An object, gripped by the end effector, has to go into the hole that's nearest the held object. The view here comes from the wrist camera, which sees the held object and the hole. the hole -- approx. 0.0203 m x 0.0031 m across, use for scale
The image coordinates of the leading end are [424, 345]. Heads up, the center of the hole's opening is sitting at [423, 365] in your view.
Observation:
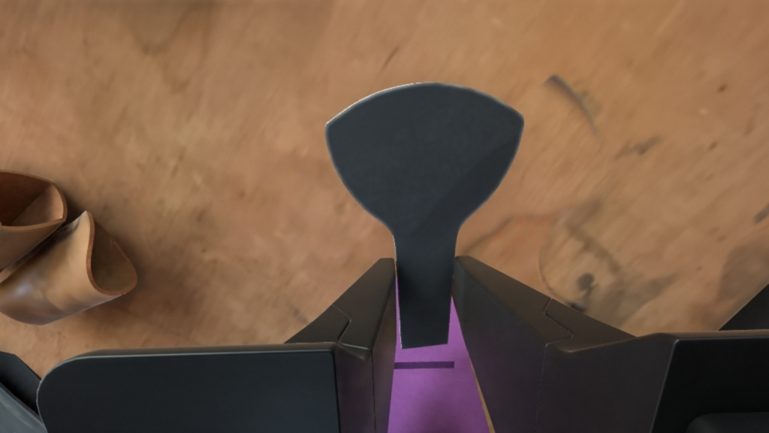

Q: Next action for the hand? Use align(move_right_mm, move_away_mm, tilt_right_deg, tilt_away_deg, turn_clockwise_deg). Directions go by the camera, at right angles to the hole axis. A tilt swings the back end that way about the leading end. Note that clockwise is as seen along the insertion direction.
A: align(-0.4, 6.3, 0, 0, 8)
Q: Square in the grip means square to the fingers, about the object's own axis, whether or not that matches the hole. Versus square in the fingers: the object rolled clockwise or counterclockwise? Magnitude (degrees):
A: counterclockwise, 7°
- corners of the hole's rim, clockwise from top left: [391, 362], [454, 361], [455, 367], [391, 369]
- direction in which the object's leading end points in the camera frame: [0.03, 0.94, 0.34]
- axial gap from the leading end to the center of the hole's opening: 12.3 mm
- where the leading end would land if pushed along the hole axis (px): [424, 379]
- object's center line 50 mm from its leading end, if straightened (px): [424, 179]
